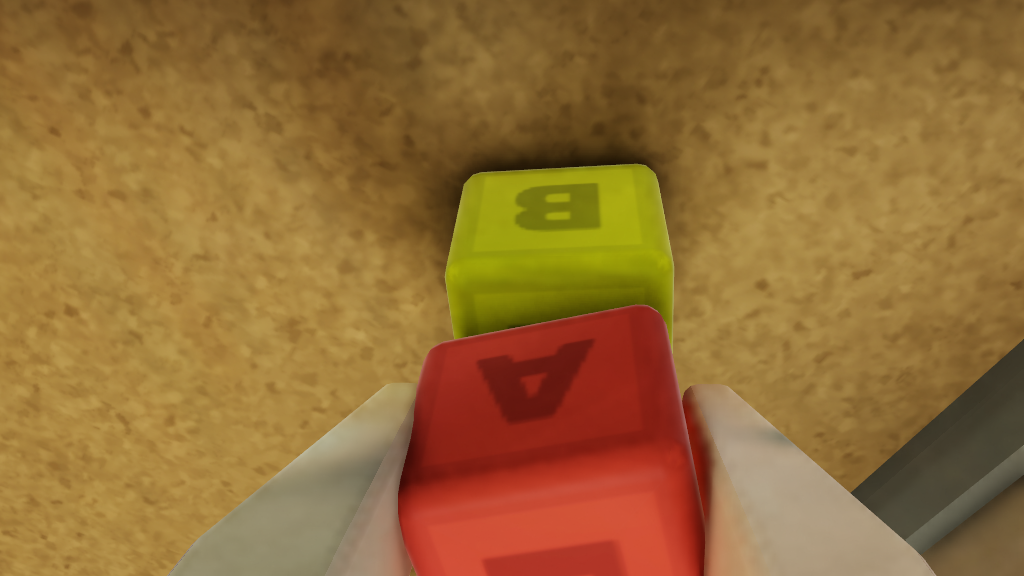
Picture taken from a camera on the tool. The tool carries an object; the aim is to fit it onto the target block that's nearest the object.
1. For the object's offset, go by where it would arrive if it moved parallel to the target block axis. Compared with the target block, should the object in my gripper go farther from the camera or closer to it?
It should go closer to the camera.

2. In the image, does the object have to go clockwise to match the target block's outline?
Yes.

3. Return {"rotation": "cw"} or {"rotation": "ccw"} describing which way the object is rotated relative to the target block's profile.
{"rotation": "ccw"}

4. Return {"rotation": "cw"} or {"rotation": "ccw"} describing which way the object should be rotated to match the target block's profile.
{"rotation": "cw"}

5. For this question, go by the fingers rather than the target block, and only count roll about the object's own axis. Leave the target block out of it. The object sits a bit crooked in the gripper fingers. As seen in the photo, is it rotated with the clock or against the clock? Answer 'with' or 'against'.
against

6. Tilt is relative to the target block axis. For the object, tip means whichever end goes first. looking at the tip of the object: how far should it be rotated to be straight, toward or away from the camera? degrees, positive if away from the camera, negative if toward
-5.4°

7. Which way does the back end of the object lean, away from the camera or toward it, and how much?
Toward the camera, 5.4 degrees.

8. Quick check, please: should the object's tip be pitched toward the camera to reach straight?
Yes
